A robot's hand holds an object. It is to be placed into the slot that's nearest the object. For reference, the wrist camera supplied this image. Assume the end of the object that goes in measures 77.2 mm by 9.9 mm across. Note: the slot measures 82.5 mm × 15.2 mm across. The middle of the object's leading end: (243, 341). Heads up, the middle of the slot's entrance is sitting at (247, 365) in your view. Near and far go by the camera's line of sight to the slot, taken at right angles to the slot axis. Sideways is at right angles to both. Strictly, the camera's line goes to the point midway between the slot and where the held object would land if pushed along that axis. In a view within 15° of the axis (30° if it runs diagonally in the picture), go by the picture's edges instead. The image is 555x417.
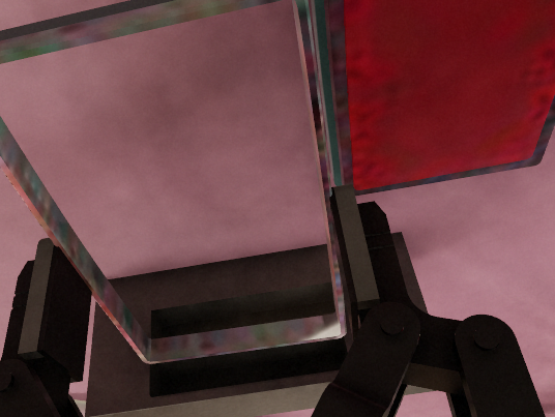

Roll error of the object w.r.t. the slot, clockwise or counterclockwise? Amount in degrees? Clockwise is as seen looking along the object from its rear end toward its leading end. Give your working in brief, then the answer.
Across its leading end, its midline runs from (146, 354) to (343, 327)
Matched to the slot, that would run from (146, 355) to (342, 326)
So it's rolled about 1° clockwise
So: Clockwise, 1°
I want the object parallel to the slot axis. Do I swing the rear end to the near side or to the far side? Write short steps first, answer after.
If it were straight, the object would be seen about 27° from end-on
It's seen about 32° from end-on
Its rear end leans 32 - 27 = 5° to the far side, so its leading end points to the near side
So: Near side
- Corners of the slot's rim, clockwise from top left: (149, 363), (343, 333), (350, 368), (148, 397)
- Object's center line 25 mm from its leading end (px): (230, 303)
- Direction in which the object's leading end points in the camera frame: [0.16, 0.64, 0.75]
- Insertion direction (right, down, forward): [0.15, 0.57, 0.80]
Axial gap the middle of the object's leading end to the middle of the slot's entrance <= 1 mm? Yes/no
No
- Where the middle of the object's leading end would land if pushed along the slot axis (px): (252, 364)
